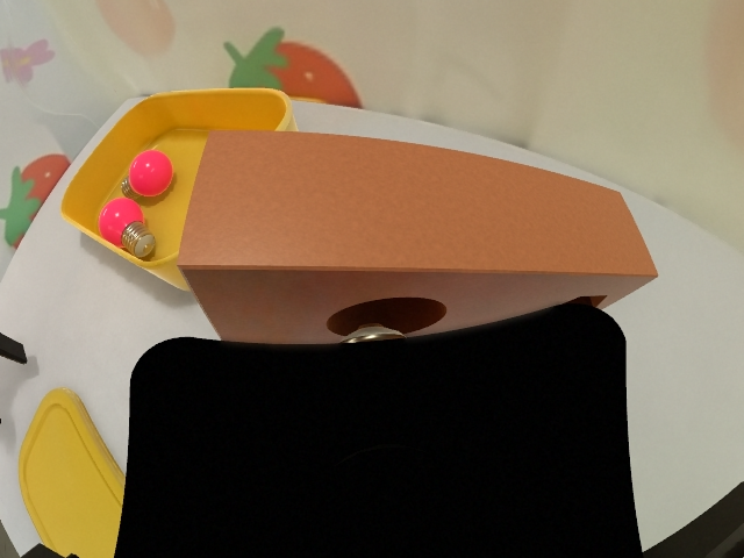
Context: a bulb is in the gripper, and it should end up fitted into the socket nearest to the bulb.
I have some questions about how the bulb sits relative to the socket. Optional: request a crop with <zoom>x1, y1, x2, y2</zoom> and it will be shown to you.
<zoom>260, 210, 500, 450</zoom>
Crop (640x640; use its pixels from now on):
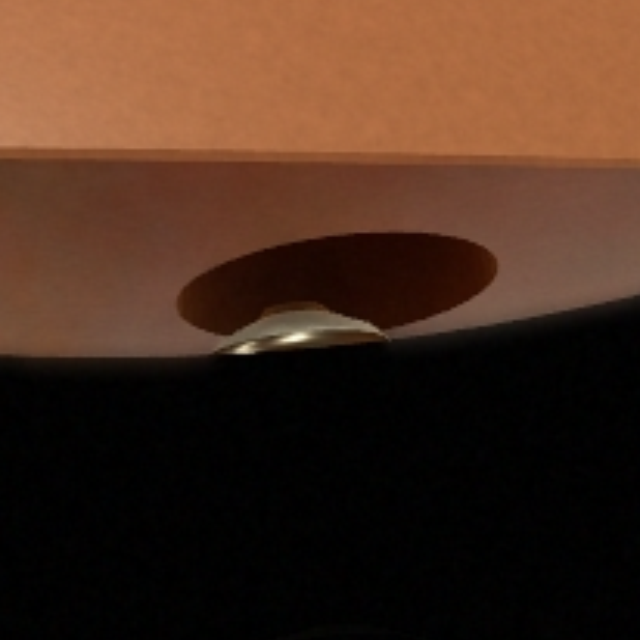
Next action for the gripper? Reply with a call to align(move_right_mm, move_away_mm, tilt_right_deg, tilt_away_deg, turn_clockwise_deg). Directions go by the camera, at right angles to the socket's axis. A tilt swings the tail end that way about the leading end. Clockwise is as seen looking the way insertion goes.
align(5.3, -1.6, 0, -3, 0)
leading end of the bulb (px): (292, 305)
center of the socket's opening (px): (338, 295)
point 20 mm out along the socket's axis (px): (360, 469)
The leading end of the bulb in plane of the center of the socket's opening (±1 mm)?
yes
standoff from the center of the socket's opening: 0.0 mm
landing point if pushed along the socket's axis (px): (292, 304)
